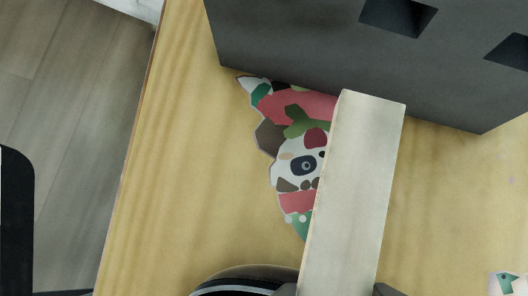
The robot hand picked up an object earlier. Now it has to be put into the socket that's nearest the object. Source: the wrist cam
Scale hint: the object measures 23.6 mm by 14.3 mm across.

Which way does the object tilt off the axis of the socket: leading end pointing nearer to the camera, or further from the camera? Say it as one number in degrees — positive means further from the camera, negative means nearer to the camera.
+2
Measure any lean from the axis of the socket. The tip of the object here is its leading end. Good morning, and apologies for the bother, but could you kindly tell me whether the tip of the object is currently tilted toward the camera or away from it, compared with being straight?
Away
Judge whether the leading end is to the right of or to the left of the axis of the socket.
Left
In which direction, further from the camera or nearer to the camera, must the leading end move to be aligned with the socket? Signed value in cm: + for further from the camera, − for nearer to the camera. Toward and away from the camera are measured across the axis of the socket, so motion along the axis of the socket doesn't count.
+0.59
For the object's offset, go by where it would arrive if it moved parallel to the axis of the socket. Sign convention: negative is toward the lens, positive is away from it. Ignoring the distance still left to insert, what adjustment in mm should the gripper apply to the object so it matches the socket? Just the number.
5.9
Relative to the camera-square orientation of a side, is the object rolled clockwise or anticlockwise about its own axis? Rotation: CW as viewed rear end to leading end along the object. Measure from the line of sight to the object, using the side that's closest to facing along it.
Clockwise
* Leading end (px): [368, 105]
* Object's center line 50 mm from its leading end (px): [343, 234]
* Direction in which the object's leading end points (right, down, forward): [0.21, -0.97, 0.14]
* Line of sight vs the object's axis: 61°
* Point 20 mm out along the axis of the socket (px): [387, 60]
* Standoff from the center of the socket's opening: 4.30 cm
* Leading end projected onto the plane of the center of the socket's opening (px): [389, 3]
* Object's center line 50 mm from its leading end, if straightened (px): [343, 235]
